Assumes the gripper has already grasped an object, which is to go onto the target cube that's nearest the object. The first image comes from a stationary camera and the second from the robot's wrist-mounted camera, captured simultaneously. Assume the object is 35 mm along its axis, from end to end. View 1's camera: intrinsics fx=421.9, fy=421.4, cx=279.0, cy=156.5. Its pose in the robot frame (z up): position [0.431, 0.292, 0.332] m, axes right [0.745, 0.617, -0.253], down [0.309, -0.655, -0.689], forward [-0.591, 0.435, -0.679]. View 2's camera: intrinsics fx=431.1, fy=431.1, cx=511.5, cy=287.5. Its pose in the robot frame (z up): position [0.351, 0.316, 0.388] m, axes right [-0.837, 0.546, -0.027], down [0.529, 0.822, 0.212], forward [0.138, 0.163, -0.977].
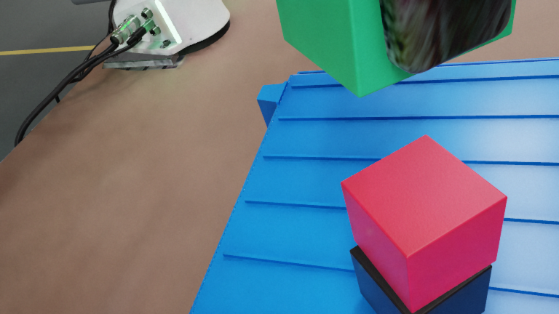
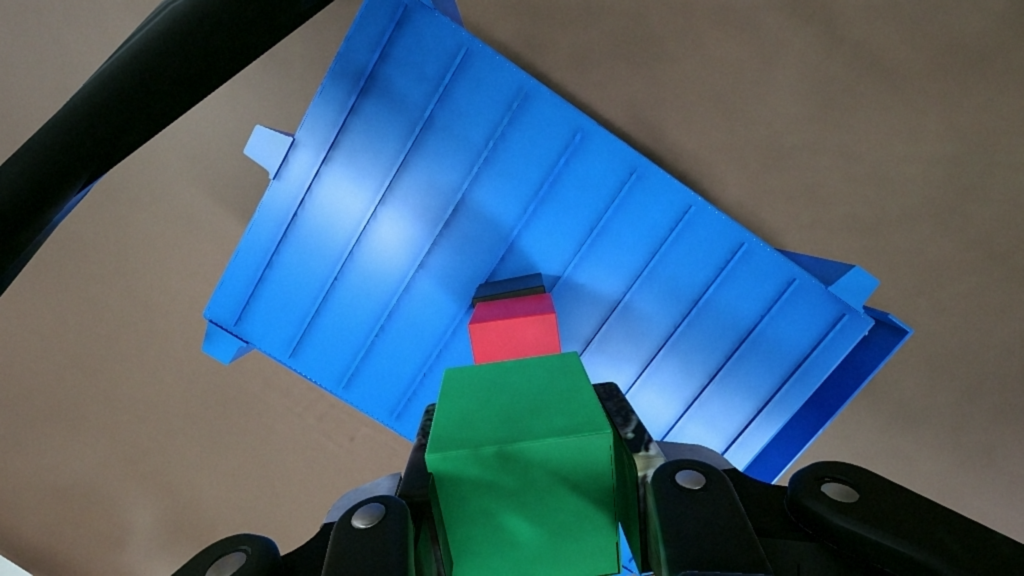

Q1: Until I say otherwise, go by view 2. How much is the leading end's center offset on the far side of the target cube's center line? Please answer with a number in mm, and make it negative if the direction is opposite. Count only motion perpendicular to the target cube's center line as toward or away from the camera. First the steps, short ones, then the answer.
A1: View 2: leading end at x=518, y=416, target cube at x=517, y=360
View 1: leading end at x=385, y=38, target cube at x=417, y=188
Let g be the gap along the axis, d the offset away from view 2's camera, and s the offset to the right in view 2
s ≈ 0.8 mm
In view 2 it looks 15.3 mm out along the axis: 0.37 g + 0.93 d - 0.01 s = 15.3
In view 1 it looks 33.5 mm out along the axis: 0.64 g + 0.35 d + 0.69 s = 33.5
Solving: g = 54.3 mm, d = -5.1 mm
So: -5.1
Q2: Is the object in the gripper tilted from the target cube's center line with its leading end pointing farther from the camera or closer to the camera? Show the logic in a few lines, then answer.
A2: If it were straight, the object would be seen about 29° from end-on
It's seen about 33° from end-on
Its tail end leans 33 - 29 = 4° farther from the camera, so its leading end points closer to the camera
So: closer
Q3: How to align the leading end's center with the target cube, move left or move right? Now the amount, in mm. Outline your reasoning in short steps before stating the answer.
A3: Leading end at x=518, y=416, target cube at x=517, y=360
Gap along the axis ≈ 54.7 mm
Pushed straight on, it lands at x=520, y=347
Its miss has a component of 2.1 px right
Scale that way ≈ 2.51 px/mm
Offset = 2.1 / 2.51 = 0.8 mm
So: 0.8 mm left
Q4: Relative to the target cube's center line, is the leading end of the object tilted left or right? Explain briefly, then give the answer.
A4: Leading end at x=518, y=416
30 mm back along its center line: x=527, y=499
If it were straight, that would be at x=517, y=490
The difference has a component of 10.8 px right
At about 4.85 px/mm, that's 10.8 / 4.85 = 2.2 mm
Its tail end leans asin(2.2 / 30) = 4° that way, so its leading end points left
So: left
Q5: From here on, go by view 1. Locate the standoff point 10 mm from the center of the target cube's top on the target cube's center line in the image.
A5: x=416, y=166
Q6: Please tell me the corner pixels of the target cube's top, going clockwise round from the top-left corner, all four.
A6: x=338, y=181, x=426, y=132, x=509, y=196, x=406, y=259
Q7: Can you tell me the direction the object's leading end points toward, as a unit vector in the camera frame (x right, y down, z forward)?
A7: [0.20, 0.76, 0.62]
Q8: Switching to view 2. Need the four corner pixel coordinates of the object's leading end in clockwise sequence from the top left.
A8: x=444, y=368, x=577, y=350, x=587, y=461, x=465, y=478
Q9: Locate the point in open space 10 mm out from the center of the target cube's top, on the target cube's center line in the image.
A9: x=517, y=370
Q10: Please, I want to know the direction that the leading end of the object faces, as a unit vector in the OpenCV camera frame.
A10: [-0.05, -0.28, 0.96]
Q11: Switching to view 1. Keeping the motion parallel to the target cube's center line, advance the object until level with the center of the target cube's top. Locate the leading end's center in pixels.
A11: x=400, y=193
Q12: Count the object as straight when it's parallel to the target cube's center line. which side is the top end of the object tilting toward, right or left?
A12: right
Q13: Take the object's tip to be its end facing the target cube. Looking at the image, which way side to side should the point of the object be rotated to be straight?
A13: Right
